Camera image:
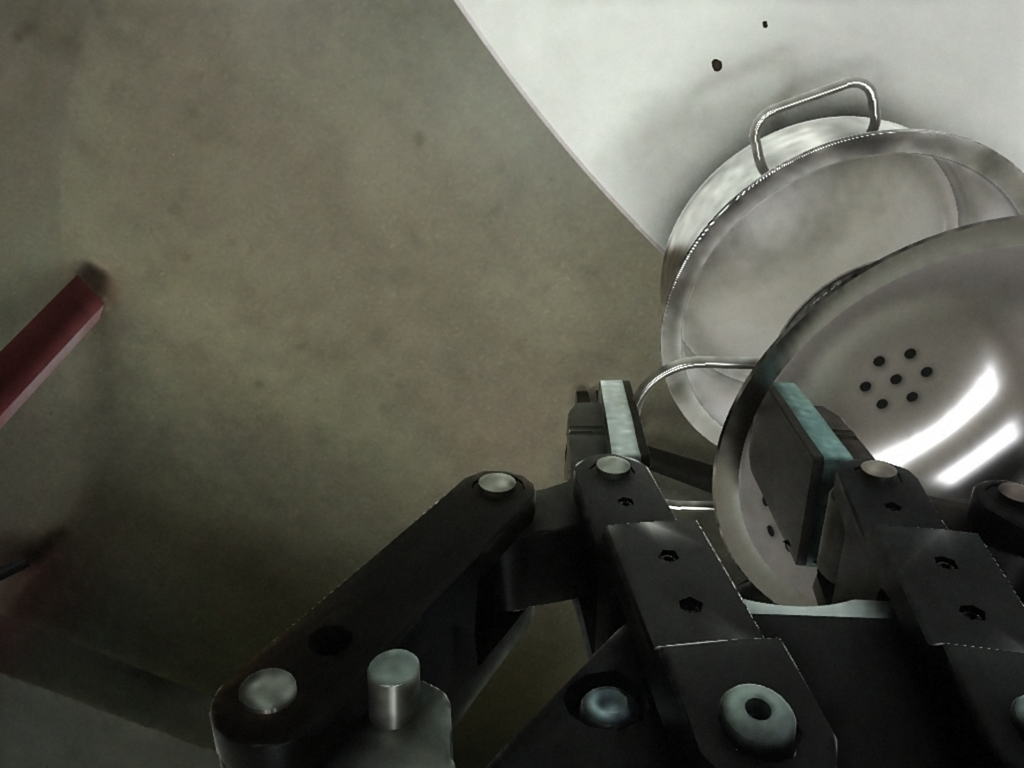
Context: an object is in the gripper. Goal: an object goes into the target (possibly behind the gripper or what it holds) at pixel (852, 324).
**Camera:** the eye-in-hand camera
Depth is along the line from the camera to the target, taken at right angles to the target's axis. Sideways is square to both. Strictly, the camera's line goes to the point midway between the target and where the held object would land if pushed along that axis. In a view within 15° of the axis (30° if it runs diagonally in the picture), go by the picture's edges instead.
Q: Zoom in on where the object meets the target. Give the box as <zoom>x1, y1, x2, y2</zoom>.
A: <zoom>404, 30, 1024, 650</zoom>
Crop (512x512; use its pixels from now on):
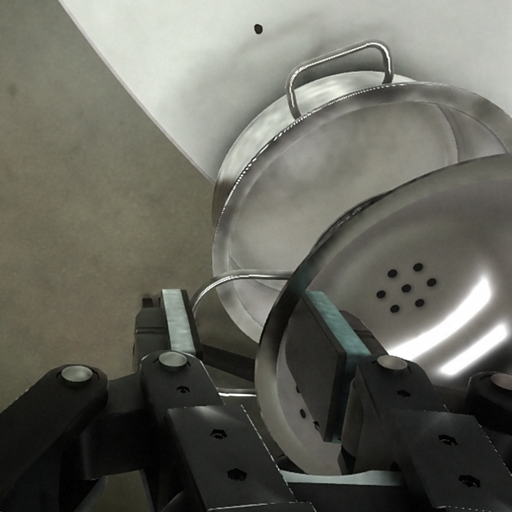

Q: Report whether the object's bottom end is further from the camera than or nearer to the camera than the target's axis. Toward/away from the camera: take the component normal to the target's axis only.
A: further

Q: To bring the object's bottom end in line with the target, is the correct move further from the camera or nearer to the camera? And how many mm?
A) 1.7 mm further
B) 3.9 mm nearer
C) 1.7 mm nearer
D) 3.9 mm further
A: C

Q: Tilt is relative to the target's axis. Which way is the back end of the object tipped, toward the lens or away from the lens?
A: Toward the lens

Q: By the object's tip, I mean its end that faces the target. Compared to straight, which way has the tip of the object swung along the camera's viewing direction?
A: Away from the camera

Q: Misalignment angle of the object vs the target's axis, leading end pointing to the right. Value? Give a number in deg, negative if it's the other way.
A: -2

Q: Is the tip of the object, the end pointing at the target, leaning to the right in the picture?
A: No
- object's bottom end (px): [396, 276]
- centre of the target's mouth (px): [370, 242]
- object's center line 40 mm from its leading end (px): [465, 355]
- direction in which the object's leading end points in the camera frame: [0.00, -0.49, 0.87]
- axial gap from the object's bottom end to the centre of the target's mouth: 17.9 mm
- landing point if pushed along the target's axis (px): [372, 246]
